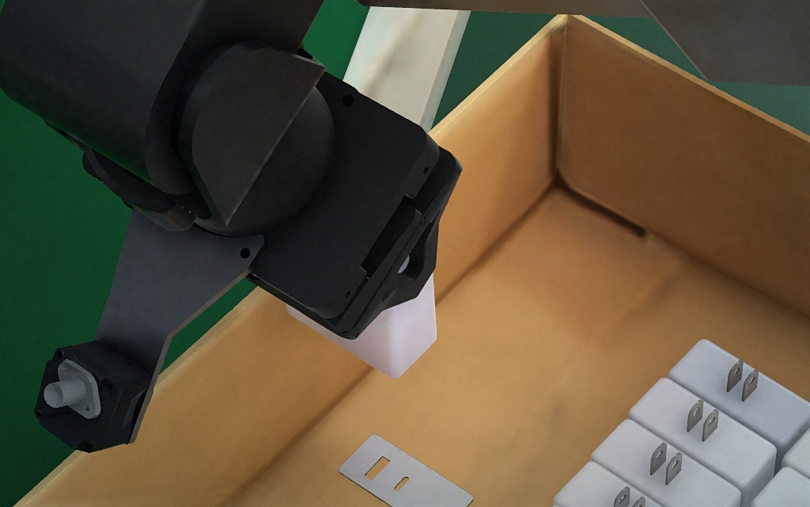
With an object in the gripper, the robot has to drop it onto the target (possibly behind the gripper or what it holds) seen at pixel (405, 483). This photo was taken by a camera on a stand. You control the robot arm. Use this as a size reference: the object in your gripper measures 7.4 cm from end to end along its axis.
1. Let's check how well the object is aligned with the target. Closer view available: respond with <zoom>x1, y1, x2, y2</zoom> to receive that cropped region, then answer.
<zoom>150, 97, 560, 507</zoom>
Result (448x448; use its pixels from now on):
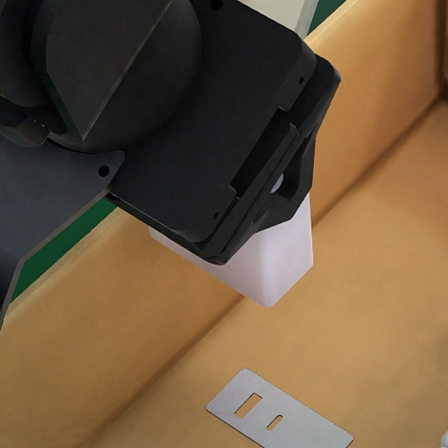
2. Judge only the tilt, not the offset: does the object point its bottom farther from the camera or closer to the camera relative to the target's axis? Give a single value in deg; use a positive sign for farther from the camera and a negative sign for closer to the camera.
0.4
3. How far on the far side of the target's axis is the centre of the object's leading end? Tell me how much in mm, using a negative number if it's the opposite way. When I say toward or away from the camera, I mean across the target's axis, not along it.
19.1
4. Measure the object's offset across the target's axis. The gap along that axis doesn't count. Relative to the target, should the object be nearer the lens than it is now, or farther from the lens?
Nearer
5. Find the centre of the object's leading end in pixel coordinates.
[230, 248]
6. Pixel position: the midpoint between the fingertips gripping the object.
[228, 160]
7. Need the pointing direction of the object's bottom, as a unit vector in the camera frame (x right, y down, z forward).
[0.05, 0.64, 0.77]
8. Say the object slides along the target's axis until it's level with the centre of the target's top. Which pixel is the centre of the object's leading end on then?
[243, 381]
